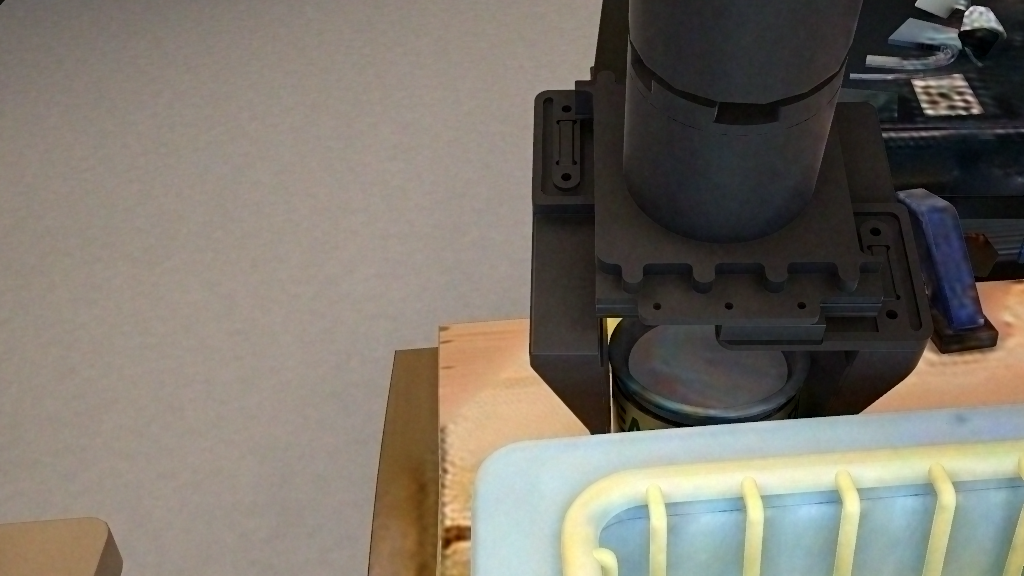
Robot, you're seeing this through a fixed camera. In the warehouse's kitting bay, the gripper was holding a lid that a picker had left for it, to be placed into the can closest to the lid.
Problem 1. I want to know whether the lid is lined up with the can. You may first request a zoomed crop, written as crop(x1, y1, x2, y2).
crop(520, 196, 900, 576)
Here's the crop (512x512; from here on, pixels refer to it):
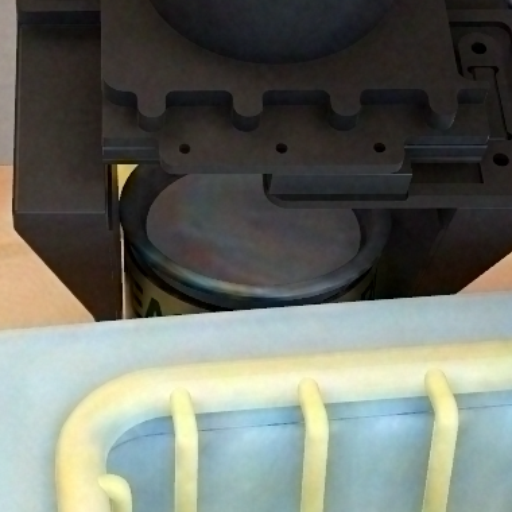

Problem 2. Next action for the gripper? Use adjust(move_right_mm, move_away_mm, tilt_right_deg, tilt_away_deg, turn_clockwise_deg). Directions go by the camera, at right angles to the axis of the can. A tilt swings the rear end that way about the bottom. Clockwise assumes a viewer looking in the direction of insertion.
adjust(-0.6, 4.2, -1, 0, 0)
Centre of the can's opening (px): (249, 229)
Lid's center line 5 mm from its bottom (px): (252, 217)
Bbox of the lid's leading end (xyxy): [135, 162, 370, 312]
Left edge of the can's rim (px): (128, 223)
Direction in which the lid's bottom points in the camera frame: [0.05, 0.81, 0.58]
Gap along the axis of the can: 2.5 mm
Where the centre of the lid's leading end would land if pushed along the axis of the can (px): (251, 240)
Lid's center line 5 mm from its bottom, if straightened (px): (252, 217)
